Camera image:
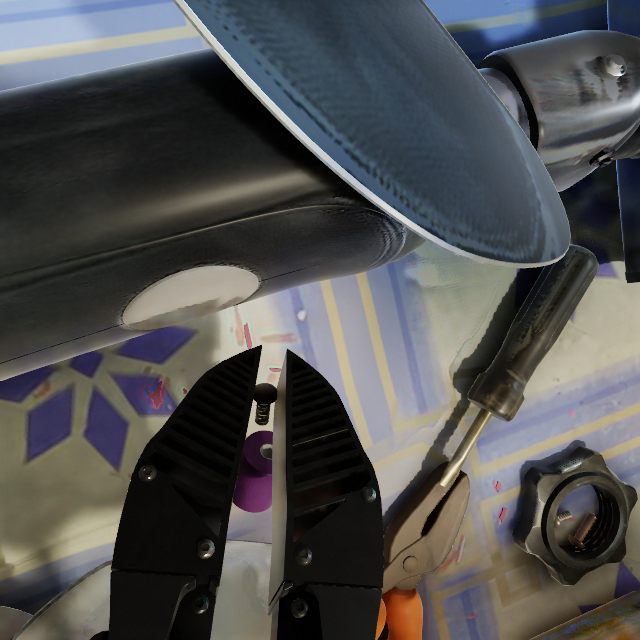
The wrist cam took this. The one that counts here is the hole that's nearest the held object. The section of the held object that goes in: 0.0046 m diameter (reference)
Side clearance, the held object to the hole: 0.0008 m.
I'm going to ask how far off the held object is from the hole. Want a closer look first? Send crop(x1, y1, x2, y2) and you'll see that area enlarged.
crop(190, 370, 300, 480)
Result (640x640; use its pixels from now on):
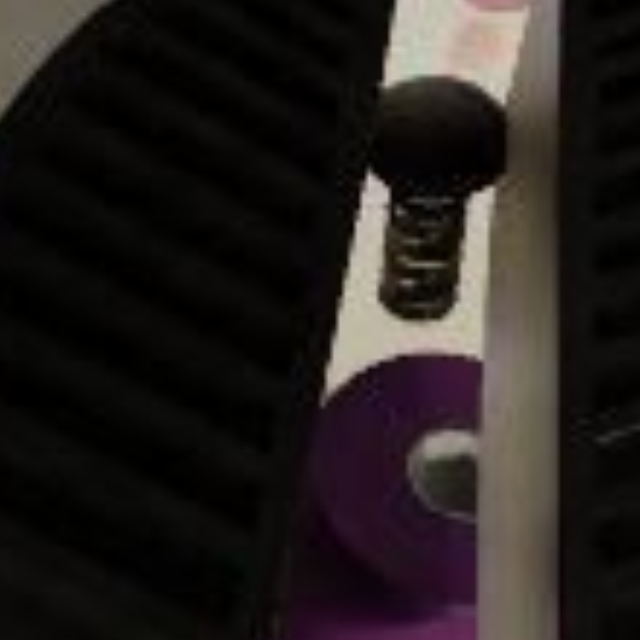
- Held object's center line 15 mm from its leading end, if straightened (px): (490, 136)
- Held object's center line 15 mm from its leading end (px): (437, 124)
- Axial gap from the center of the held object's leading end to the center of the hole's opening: 15.8 mm

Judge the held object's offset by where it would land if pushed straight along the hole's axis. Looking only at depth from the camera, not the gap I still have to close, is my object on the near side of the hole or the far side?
It's on the near side.

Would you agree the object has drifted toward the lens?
Yes
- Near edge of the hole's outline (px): (445, 511)
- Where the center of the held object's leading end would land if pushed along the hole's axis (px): (343, 490)
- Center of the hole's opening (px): (461, 474)
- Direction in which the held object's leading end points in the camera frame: [-0.14, 0.81, 0.57]
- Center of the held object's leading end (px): (415, 317)

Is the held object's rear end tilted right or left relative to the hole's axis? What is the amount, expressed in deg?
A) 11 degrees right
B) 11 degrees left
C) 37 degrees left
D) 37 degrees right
B
